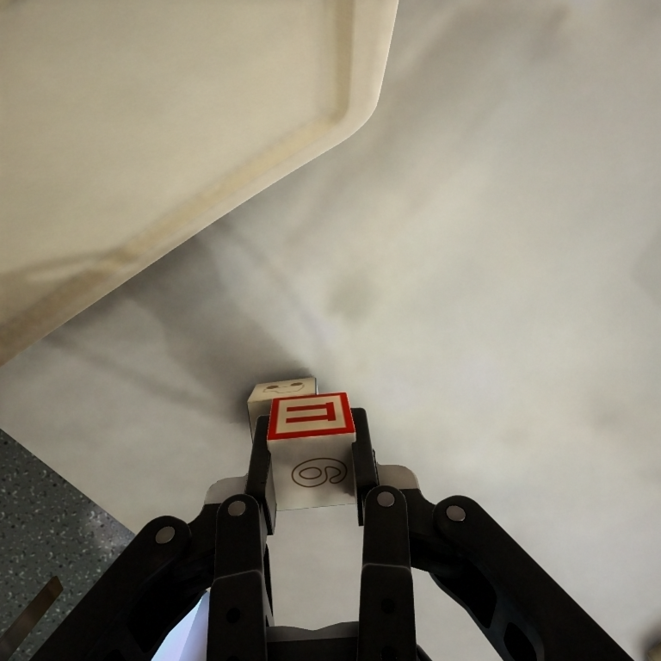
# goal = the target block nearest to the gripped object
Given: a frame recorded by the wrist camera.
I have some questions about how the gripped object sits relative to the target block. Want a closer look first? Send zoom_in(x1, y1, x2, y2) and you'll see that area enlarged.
zoom_in(190, 270, 450, 530)
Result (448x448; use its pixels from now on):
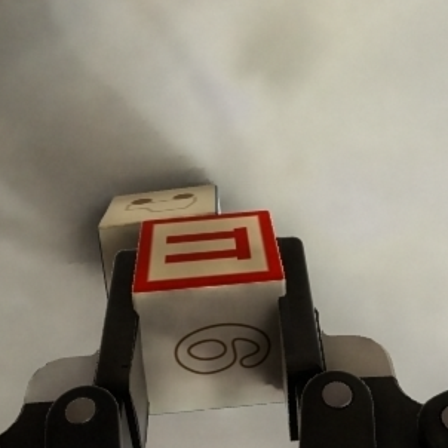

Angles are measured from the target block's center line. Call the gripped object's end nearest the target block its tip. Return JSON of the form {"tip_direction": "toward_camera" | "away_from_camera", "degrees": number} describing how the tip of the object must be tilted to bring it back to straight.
{"tip_direction": "away_from_camera", "degrees": 11}

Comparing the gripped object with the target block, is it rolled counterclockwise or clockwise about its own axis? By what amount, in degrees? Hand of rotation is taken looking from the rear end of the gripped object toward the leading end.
Clockwise, 3°

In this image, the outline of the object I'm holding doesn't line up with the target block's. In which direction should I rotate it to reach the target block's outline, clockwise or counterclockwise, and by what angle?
Counterclockwise, 3°.

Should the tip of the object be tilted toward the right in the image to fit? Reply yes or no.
yes

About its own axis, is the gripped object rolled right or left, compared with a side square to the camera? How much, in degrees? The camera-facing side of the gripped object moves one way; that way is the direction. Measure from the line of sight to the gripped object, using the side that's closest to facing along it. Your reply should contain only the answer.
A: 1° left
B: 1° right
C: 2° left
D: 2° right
C

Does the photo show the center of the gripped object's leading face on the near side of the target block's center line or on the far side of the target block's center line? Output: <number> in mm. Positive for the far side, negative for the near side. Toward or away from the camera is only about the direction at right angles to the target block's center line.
-5.2

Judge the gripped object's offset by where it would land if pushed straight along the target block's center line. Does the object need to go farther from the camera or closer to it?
Farther from the camera, by 5.2 mm.

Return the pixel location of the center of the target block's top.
(164, 277)

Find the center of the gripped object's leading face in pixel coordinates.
(210, 270)

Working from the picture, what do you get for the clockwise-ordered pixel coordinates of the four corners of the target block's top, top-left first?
(95, 226), (218, 211), (232, 327), (112, 343)

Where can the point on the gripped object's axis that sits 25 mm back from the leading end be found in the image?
(213, 334)

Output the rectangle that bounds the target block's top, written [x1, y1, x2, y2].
[95, 211, 232, 343]

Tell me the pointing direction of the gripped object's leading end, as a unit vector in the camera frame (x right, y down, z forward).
[-0.07, -0.31, 0.95]

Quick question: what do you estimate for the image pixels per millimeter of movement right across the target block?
4.1

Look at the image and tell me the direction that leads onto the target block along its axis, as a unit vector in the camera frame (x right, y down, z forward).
[-0.04, -0.13, 0.99]

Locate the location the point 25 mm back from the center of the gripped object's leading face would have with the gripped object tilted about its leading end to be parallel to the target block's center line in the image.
(209, 313)

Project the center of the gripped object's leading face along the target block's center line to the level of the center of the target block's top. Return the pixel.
(210, 261)
